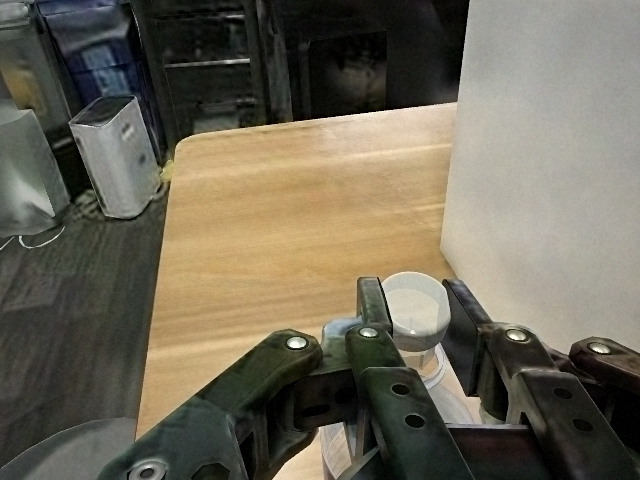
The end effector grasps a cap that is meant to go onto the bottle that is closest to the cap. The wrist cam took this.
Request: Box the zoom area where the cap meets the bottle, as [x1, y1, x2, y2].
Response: [350, 250, 470, 370]
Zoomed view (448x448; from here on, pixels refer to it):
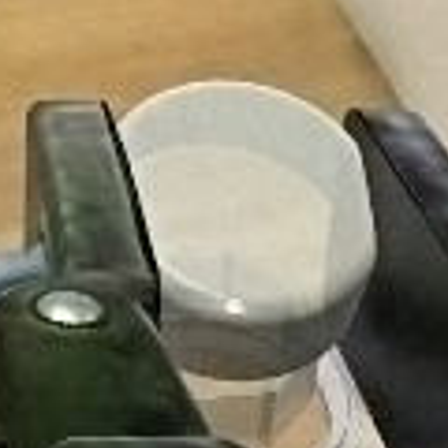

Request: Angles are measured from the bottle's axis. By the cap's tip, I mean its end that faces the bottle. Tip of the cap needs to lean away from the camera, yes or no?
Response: No

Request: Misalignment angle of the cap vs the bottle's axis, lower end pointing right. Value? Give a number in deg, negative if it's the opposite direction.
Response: -6.2

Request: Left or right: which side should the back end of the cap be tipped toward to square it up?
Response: Left

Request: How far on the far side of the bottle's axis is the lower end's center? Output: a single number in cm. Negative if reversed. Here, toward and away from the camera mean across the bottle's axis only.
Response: 0.03

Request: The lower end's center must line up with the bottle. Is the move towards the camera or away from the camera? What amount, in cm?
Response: 0.03 cm towards
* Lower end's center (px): (222, 256)
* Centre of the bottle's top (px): (211, 318)
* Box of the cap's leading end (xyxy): [84, 144, 361, 381]
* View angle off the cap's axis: 33.9°
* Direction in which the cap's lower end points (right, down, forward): [-0.02, 0.66, 0.75]
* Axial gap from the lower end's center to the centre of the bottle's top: 0.80 cm
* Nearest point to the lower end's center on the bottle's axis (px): (216, 258)
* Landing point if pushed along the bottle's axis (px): (216, 317)
